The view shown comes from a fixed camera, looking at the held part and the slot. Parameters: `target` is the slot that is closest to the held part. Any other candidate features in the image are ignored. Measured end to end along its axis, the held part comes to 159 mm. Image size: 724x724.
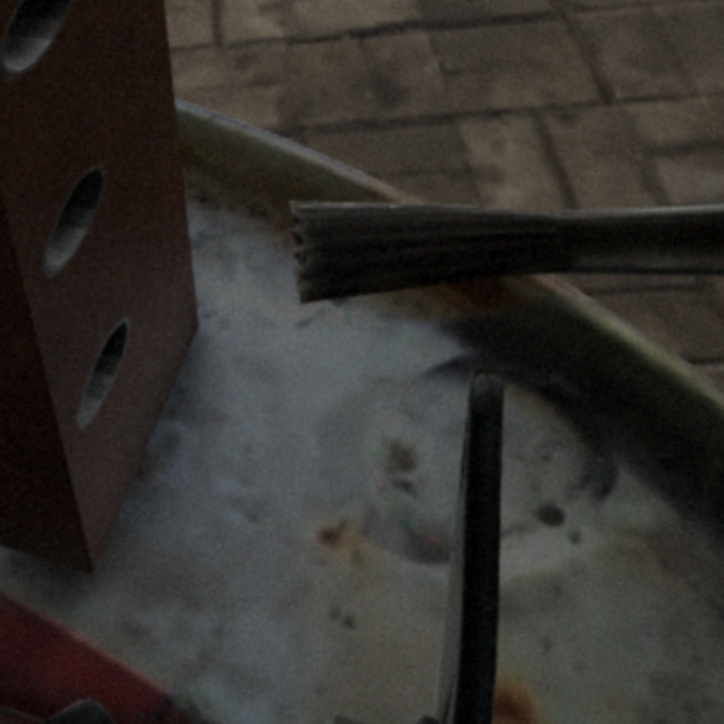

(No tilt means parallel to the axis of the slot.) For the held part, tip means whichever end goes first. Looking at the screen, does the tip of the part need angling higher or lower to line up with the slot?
Higher
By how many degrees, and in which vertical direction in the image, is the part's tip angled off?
10.4° down
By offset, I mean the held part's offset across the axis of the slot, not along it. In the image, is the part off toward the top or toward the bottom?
Top
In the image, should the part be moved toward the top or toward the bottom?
Bottom
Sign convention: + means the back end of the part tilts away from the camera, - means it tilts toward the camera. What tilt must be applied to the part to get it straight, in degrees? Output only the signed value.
-7.7
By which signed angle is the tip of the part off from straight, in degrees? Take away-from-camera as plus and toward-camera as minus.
-7.7°
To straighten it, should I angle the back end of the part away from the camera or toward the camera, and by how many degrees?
Toward the camera, 7.7 degrees
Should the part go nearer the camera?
No
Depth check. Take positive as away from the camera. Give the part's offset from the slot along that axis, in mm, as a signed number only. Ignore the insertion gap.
-3.1
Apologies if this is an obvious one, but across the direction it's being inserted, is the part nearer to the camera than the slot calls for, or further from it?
nearer
